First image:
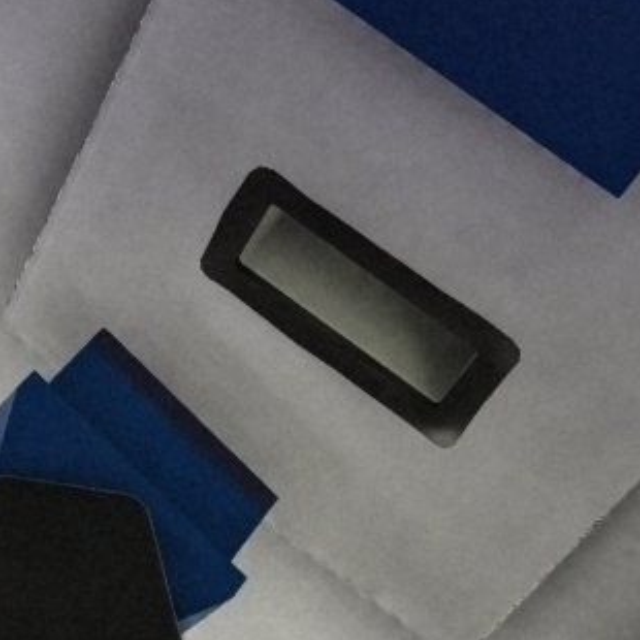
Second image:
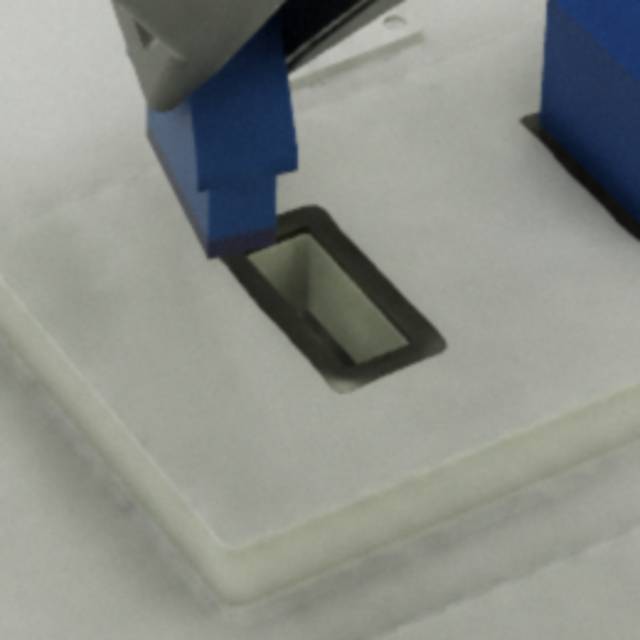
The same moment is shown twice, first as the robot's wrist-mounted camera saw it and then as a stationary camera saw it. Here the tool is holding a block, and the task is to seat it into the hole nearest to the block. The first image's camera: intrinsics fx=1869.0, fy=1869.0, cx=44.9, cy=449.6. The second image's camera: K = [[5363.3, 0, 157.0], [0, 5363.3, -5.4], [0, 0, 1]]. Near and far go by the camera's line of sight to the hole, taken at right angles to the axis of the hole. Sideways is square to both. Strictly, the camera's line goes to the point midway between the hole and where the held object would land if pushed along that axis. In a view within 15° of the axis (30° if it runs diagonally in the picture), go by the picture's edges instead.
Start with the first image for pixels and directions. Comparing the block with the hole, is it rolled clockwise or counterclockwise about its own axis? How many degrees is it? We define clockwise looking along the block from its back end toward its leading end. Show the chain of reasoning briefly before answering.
Across its leading end, its midline runs from [82, 348] to [254, 516]
Matched to the hole, that would run from [72, 361] to [266, 504]
So it's rolled about 12° clockwise
=> Clockwise, 12°
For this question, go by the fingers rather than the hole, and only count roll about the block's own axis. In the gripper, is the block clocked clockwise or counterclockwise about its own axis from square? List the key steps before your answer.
Across its leading end, its midline runs from [82, 348] to [254, 516]
Square in the fingers, that would run from [76, 354] to [261, 511]
So it's rolled about 6° clockwise
=> Clockwise
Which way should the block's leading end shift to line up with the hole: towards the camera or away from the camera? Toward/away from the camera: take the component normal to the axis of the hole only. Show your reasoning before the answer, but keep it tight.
The first image: leading end at [168, 432], hole at [352, 307]
The second image: leading end at [210, 190], hole at [326, 295]
Let g be the gap along the axis, d the offset away from the first image's camera, and s the offset to the right in the first image
s ≈ -4.5 mm
In the first image it looks 15.9 mm out along the axis: 0.64 g + 0.77 d + 0.02 s = 15.9
In the second image it looks 9.7 mm out along the axis: 0.75 g - 0.29 d - 0.6 s = 9.7
Solving: g = 13.1 mm, d = 9.8 mm
=> Towards
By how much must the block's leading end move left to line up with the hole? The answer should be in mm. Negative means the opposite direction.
-4.5
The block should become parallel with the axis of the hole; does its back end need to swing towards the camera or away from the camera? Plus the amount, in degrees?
Away, 1°
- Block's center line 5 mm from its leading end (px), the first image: [137, 468]
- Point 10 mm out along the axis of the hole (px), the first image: [296, 375]
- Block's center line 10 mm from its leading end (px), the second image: [210, 107]
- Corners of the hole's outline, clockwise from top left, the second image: [240, 250], [308, 223], [415, 341], [346, 369]
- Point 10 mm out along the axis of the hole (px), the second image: [327, 215]
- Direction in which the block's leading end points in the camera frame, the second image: [0.00, 0.78, 0.62]
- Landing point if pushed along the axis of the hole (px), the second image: [211, 296]
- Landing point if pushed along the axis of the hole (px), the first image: [246, 343]
